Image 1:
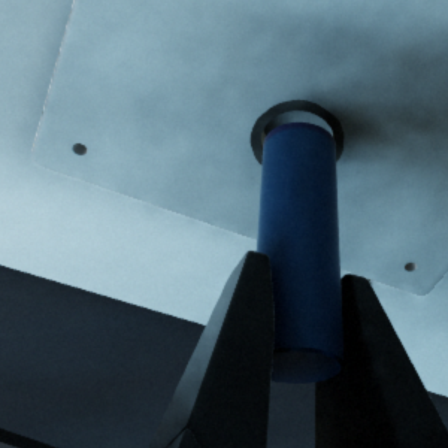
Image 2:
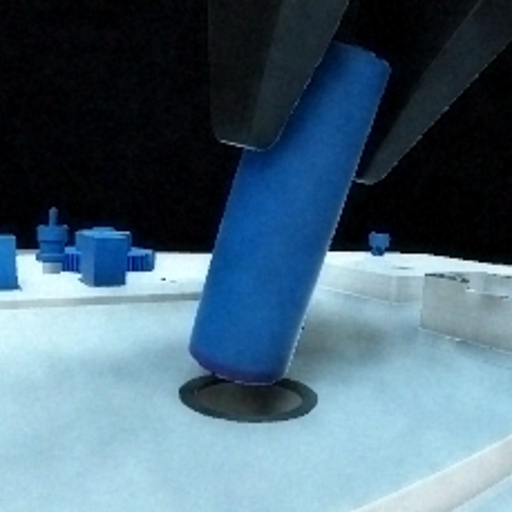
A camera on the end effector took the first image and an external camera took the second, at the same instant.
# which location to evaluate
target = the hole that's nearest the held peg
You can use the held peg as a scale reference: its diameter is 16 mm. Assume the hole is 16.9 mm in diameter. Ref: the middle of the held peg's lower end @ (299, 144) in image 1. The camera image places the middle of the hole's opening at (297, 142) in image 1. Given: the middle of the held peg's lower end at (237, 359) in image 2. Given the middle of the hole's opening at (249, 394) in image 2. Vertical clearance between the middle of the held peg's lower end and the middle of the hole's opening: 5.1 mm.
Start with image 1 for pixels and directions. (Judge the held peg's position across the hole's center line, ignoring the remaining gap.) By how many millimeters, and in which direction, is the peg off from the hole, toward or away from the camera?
2.8 mm toward the camera
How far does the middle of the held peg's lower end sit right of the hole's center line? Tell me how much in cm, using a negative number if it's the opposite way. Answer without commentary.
0.05
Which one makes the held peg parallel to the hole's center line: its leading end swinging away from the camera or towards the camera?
Away
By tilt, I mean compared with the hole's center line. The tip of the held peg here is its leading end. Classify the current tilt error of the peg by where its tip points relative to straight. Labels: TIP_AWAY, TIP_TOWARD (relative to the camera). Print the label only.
TIP_TOWARD
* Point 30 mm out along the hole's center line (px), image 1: (296, 230)
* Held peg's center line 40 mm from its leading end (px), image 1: (296, 316)
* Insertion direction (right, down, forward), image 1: [-0.02, -0.55, 0.84]
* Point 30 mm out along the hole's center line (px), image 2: (260, 200)
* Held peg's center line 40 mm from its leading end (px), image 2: (317, 108)
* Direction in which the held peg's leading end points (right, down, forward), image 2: [-0.32, 0.92, 0.24]
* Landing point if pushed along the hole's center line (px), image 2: (236, 389)
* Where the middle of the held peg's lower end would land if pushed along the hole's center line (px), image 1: (299, 132)
